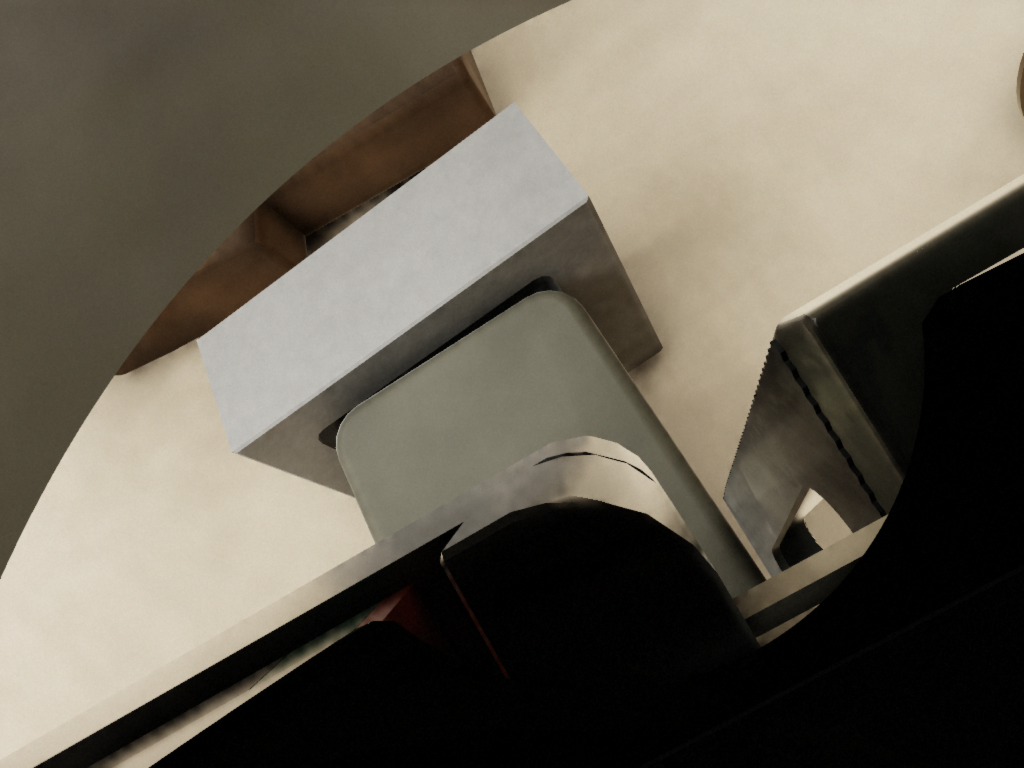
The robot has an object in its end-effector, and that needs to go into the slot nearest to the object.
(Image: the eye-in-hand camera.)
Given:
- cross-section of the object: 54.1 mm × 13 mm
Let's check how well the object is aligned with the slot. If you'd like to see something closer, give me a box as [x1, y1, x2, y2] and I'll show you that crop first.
[220, 30, 730, 540]
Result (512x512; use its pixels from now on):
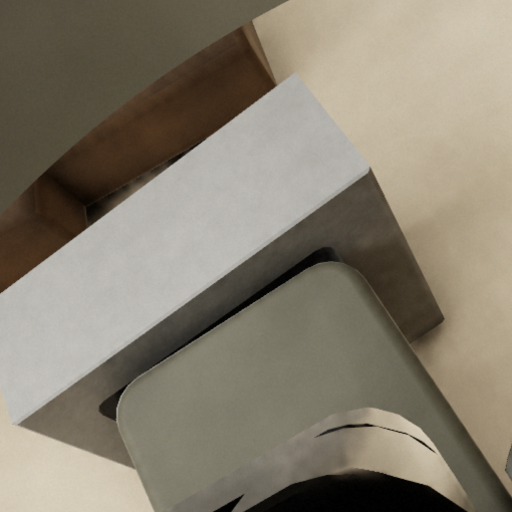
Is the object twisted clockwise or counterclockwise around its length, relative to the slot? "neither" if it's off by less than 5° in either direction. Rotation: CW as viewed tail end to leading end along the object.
neither
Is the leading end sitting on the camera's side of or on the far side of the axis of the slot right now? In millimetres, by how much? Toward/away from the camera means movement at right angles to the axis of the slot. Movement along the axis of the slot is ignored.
7.1 mm to the camera's side
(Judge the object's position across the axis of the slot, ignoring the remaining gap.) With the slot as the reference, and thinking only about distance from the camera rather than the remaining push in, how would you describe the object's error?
Closer to the camera than the target
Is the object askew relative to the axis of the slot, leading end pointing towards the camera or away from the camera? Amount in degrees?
5° towards
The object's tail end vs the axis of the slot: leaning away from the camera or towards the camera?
away
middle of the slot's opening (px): (226, 342)
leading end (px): (229, 330)
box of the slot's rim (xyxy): [98, 250, 349, 426]
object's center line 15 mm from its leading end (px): (264, 393)
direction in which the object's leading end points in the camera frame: [-0.46, -0.79, 0.41]
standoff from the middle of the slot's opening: 2.5 mm
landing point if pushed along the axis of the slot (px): (224, 321)
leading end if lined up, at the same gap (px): (231, 352)
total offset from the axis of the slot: 7.3 mm
